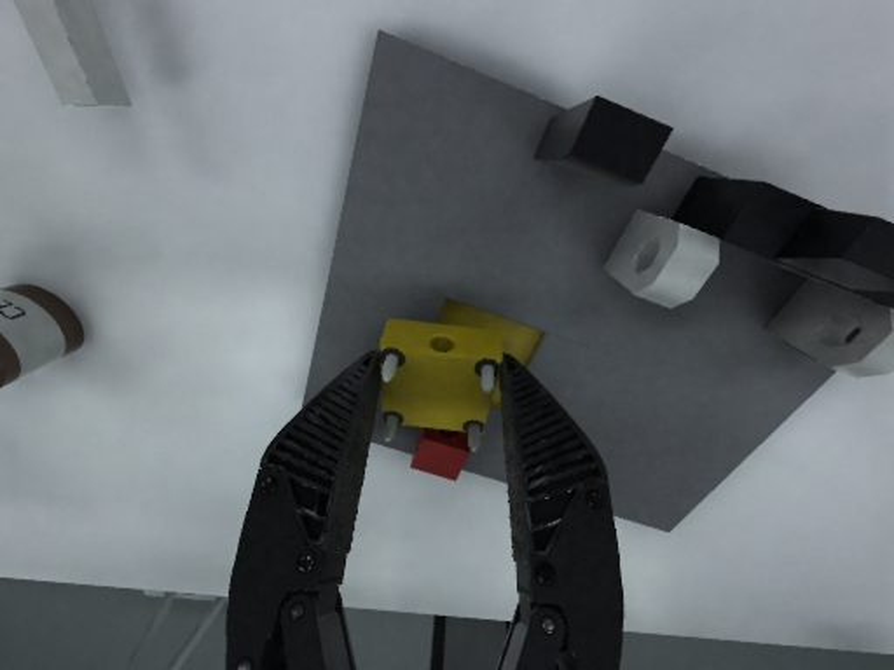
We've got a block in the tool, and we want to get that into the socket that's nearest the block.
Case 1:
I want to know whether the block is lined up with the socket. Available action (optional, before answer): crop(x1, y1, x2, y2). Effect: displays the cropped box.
crop(300, 150, 660, 510)
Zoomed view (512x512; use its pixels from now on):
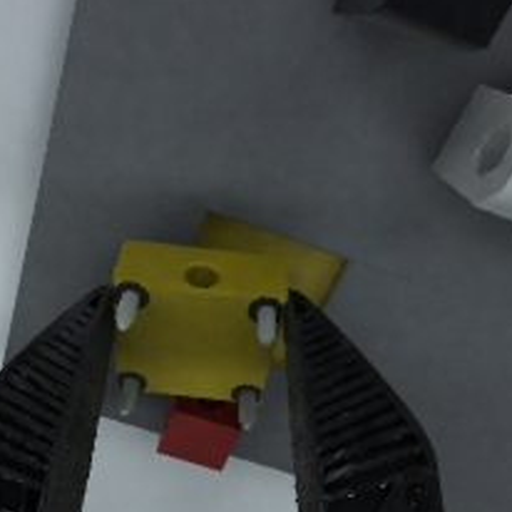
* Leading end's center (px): (199, 303)
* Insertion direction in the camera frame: [0.06, -0.45, 0.89]

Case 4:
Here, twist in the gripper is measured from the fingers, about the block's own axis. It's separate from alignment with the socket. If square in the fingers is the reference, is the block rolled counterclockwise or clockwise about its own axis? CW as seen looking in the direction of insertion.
Clockwise

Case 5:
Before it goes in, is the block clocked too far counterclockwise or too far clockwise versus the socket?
counterclockwise

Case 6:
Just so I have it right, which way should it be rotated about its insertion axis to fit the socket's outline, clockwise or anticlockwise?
Clockwise

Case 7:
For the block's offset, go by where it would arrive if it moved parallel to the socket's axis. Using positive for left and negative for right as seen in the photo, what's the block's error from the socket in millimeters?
+16.7 mm

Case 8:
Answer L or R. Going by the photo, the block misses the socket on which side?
L
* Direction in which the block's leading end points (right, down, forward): [0.07, -0.62, 0.78]

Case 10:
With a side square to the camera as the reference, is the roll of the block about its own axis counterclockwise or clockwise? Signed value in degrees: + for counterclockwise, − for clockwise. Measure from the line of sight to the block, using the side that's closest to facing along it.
0

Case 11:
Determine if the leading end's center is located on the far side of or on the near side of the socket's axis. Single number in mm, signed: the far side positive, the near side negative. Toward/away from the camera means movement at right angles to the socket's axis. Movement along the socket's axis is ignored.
-0.7
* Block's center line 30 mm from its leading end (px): (190, 380)
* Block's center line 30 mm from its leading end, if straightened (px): (190, 363)
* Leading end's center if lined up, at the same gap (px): (251, 309)

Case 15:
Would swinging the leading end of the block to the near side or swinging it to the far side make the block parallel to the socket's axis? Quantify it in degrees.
Far side, 12 degrees

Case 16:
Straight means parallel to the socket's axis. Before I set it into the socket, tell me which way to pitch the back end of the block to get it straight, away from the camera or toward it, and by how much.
Toward the camera by 12°
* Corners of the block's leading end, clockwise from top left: (126, 237), (284, 255), (259, 359), (127, 344)
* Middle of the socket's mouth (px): (251, 298)
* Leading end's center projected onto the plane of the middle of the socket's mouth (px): (200, 293)
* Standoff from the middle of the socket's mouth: 6.9 mm
